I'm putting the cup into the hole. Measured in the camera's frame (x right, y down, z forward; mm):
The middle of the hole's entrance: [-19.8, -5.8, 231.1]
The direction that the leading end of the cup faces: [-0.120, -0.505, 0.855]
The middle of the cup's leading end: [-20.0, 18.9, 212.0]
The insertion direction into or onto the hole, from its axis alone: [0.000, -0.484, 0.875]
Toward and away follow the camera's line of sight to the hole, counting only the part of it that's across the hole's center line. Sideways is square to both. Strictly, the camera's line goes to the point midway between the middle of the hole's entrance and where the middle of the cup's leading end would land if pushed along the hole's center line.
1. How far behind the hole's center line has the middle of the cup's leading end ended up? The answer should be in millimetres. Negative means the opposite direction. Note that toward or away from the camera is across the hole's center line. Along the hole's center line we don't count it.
12
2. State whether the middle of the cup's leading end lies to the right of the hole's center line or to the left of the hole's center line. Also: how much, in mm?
2 mm right
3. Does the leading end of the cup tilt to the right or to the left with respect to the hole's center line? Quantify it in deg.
7° left
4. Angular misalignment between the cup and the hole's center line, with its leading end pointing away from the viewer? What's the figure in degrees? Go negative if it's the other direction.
0
